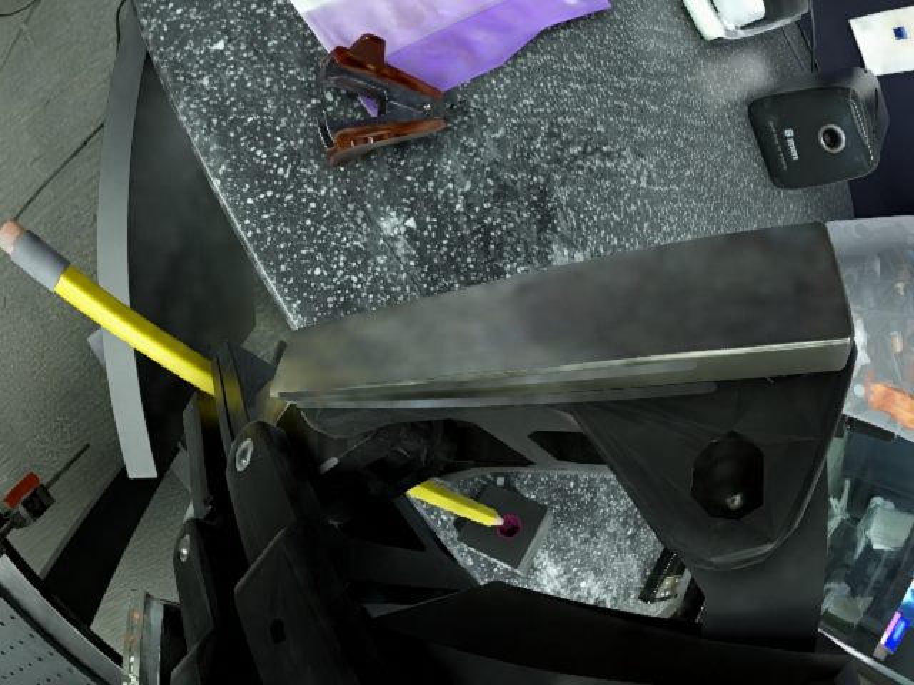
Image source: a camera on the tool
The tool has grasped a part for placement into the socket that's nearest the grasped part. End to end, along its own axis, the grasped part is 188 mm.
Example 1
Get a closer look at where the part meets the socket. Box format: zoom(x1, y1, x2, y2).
zoom(430, 460, 580, 610)
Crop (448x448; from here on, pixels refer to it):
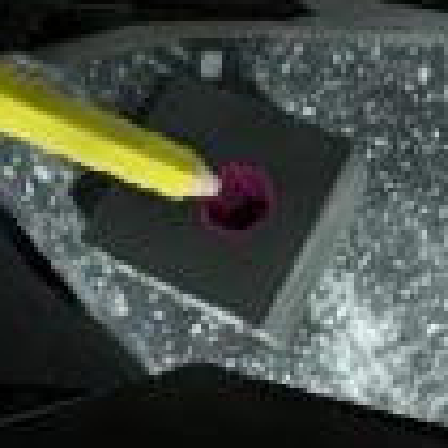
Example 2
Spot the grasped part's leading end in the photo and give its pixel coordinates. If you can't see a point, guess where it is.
(227, 192)
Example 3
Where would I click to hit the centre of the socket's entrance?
(236, 200)
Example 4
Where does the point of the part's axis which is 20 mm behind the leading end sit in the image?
(142, 158)
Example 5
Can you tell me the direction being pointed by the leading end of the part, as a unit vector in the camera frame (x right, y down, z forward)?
[0.62, 0.52, 0.59]
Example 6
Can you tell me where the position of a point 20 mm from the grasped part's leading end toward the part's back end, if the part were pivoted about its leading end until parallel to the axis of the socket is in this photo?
(202, 159)
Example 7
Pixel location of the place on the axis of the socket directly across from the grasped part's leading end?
(230, 193)
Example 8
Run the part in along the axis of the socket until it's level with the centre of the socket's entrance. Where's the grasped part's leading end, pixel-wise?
(233, 199)
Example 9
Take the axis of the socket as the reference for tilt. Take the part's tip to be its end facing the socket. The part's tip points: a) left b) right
b
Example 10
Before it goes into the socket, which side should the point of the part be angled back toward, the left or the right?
It should be angled back toward the left.
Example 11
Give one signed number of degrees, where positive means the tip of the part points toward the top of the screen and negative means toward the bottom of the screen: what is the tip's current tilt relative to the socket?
-3
